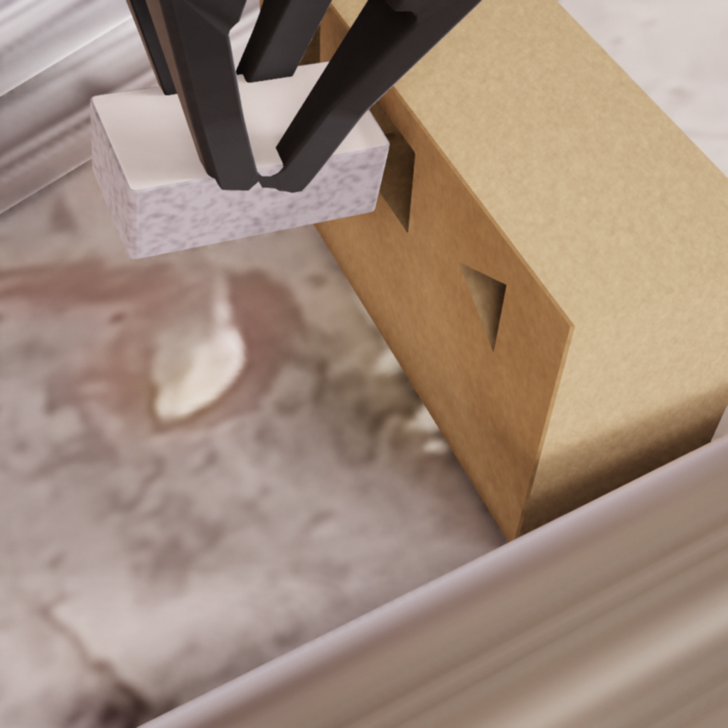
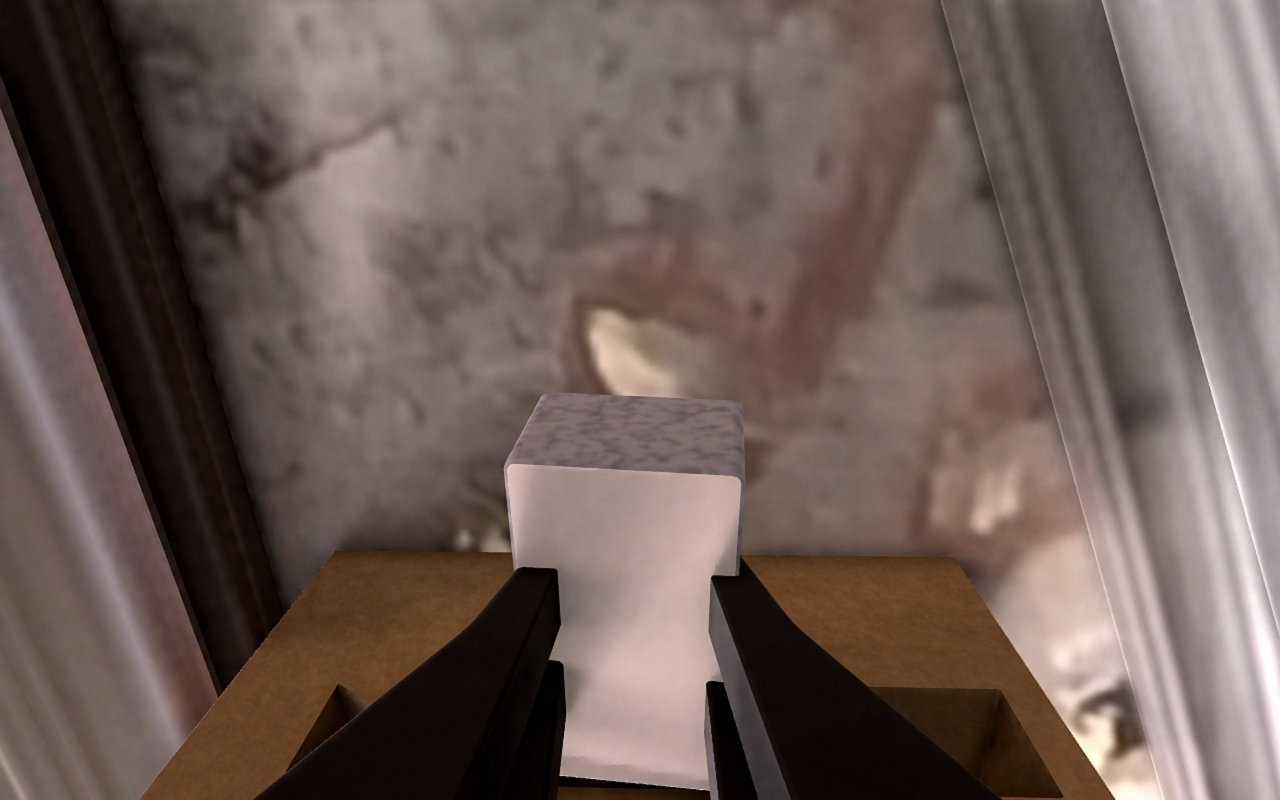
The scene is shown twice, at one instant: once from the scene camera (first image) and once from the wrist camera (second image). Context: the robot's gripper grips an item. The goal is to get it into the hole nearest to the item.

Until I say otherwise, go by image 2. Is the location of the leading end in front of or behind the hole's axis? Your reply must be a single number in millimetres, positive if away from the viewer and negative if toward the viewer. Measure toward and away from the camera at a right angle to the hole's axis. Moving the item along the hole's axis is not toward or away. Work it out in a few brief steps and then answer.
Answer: Image 2: leading end at (635, 730), hole at (634, 731)
Image 1: leading end at (357, 135), hole at (379, 149)
Let g be the gap along the axis, d the offset away from image 2's camera, and s the offset to the right in image 2
s ≈ 0.2 mm
In image 2 it looks 0.1 mm out along the axis: 0.71 g + 0.7 d = 0.1
In image 1 it looks -4.3 mm across the axis (down is positive): 0.77 d - 0.64 s = -4.3
Solving: g = 5.5 mm, d = -5.4 mm
Answer: -5.4
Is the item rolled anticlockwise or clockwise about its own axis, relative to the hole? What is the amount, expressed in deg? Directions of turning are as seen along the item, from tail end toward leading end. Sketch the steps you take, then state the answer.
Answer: Across its leading end, its midline runs from (548, 722) to (724, 738)
Matched to the hole, that would run from (547, 727) to (724, 732)
So it's rolled about 4° clockwise
Answer: 4° clockwise
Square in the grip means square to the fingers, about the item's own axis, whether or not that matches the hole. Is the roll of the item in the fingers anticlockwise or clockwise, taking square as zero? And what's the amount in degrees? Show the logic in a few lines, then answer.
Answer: Across its leading end, its midline runs from (548, 722) to (724, 738)
Square in the fingers, that would run from (546, 730) to (723, 730)
So it's rolled about 6° clockwise
Answer: 6° clockwise
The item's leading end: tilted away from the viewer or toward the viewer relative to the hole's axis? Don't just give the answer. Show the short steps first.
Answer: If it were straight, the item would be seen about 45° from end-on
It's seen about 40° from end-on
Its tail end leans 45 - 40 = 5° toward the viewer, so its leading end points away from the viewer
Answer: away
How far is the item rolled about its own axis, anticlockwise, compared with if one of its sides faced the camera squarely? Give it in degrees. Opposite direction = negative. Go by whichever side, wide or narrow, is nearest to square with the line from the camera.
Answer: -7
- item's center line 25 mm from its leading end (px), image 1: (255, 153)
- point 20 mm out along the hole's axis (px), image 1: (300, 170)
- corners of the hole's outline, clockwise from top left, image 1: (350, 64), (415, 153), (408, 233), (347, 145)
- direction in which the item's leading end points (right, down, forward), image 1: [0.90, -0.23, 0.36]
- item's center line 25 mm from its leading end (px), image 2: (634, 616)
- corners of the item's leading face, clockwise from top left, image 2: (560, 676), (724, 691), (723, 793), (534, 774)
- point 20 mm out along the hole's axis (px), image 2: (632, 638)
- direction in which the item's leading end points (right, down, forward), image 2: [0.00, 0.90, 0.44]
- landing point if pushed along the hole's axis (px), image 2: (635, 755)
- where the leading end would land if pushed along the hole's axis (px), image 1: (379, 129)
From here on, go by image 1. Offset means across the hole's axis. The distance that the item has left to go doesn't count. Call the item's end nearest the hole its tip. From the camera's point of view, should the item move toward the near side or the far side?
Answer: Toward the far side.
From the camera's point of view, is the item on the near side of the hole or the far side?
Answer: The near side.
